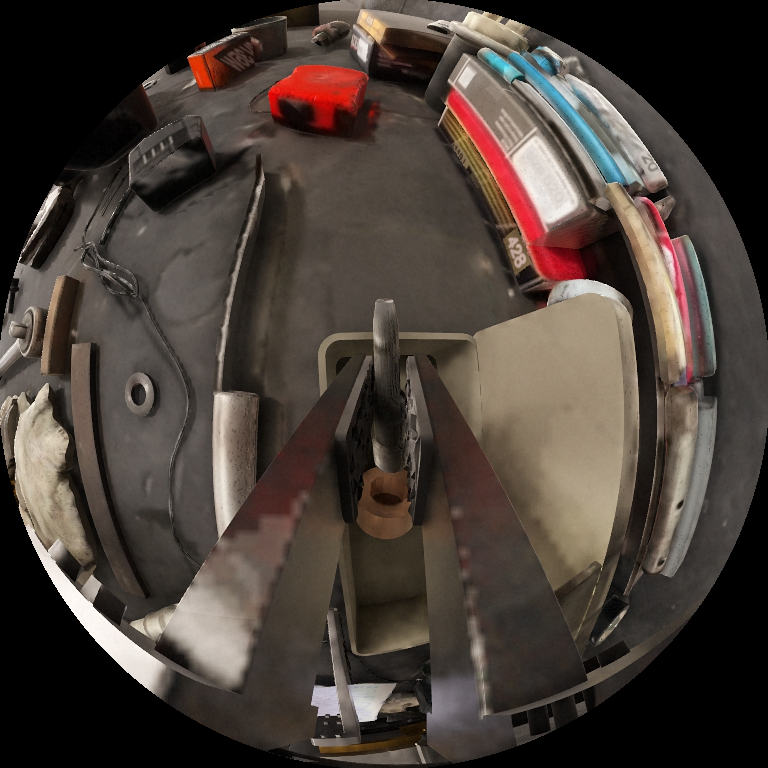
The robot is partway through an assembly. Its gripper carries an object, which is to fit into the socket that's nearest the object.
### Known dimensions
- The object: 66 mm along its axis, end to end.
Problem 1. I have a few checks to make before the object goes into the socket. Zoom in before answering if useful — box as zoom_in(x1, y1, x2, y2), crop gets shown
zoom_in(270, 340, 490, 560)
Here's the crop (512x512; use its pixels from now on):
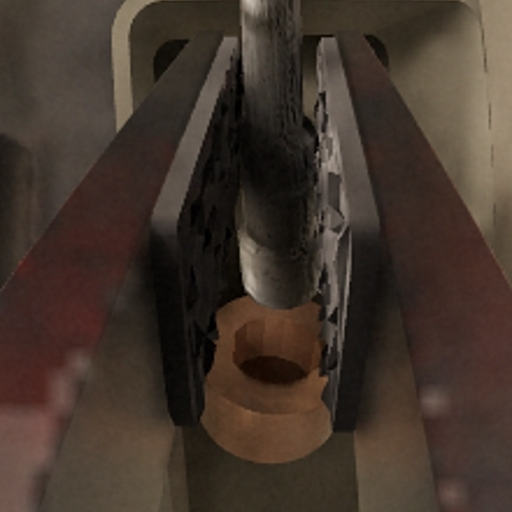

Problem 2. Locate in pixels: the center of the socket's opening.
(275,349)

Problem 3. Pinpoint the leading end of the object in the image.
(281,281)

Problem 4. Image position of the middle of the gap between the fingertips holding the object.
(278,107)

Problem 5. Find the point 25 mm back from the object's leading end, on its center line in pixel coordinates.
(277,180)

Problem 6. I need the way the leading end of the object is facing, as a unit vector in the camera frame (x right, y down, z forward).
[0.04, 0.80, 0.60]

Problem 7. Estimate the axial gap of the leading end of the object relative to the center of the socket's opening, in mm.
16

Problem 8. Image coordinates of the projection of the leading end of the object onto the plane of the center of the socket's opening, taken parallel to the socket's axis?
(274,336)

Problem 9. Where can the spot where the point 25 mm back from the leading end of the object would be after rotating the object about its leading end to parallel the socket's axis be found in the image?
(294,168)

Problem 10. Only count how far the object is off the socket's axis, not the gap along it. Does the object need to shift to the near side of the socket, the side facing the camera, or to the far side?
near

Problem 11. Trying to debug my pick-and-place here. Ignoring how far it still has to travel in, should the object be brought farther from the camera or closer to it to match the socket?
Closer

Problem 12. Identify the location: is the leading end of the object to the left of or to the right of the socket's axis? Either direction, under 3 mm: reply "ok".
ok

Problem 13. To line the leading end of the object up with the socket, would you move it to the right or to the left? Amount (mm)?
1 mm right

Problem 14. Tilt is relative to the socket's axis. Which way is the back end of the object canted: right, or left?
It's canted left.

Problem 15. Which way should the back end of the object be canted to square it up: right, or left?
It should be canted right.

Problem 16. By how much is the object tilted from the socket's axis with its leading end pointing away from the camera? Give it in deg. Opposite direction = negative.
7

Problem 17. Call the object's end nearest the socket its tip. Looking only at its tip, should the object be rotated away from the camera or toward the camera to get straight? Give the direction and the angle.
Toward the camera, 7°
